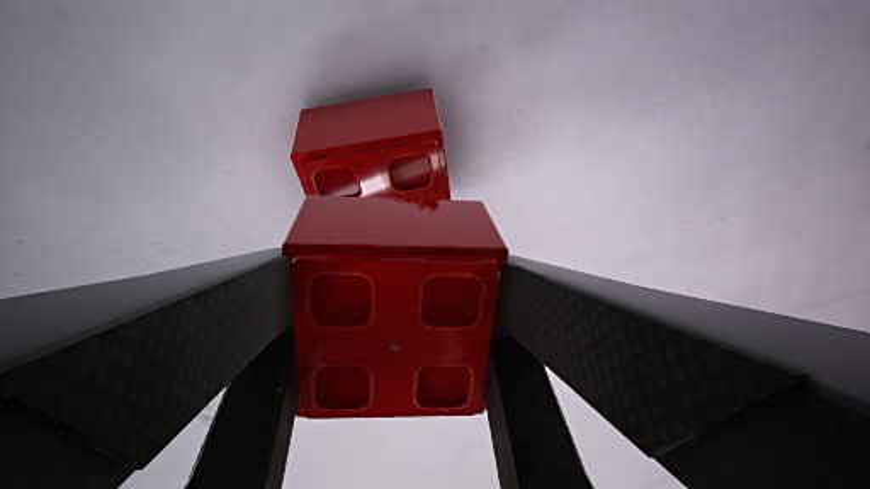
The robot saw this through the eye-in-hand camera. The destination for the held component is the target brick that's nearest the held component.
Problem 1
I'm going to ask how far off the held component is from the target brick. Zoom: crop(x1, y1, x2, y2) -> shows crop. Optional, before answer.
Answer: crop(220, 79, 630, 489)
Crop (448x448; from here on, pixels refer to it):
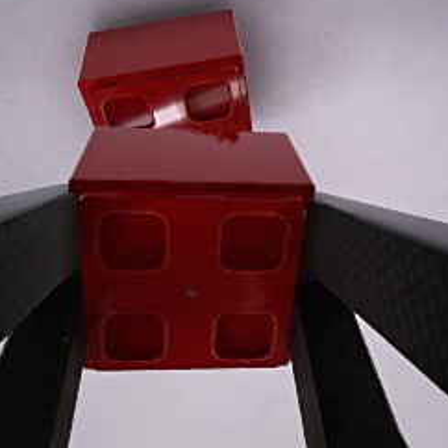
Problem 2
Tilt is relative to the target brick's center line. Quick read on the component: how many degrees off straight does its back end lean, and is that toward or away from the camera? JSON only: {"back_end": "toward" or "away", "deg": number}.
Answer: {"back_end": "toward", "deg": 18}
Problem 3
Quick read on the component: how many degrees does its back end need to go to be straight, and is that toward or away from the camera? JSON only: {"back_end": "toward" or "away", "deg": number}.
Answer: {"back_end": "away", "deg": 18}
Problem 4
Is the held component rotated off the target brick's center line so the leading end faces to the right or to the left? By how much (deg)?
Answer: right, 1°
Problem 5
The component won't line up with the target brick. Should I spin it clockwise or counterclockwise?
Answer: Spin it 13° counterclockwise.
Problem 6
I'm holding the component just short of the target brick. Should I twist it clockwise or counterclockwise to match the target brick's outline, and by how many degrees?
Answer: Counterclockwise, 13 degrees.
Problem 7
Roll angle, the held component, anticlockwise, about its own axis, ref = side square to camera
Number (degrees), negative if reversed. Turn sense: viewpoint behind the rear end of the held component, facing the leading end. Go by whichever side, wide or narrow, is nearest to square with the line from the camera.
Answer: -3
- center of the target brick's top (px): (176, 140)
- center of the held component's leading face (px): (190, 215)
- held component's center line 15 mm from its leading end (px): (191, 266)
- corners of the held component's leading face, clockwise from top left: (92, 126), (289, 132), (270, 288), (101, 289)
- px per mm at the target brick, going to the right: 5.0
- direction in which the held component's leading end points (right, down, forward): [-0.09, -0.43, 0.90]
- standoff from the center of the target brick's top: 20.7 mm
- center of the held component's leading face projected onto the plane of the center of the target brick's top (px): (186, 139)
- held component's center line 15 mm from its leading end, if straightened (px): (193, 288)
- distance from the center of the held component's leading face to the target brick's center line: 1.9 mm
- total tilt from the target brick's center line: 18°
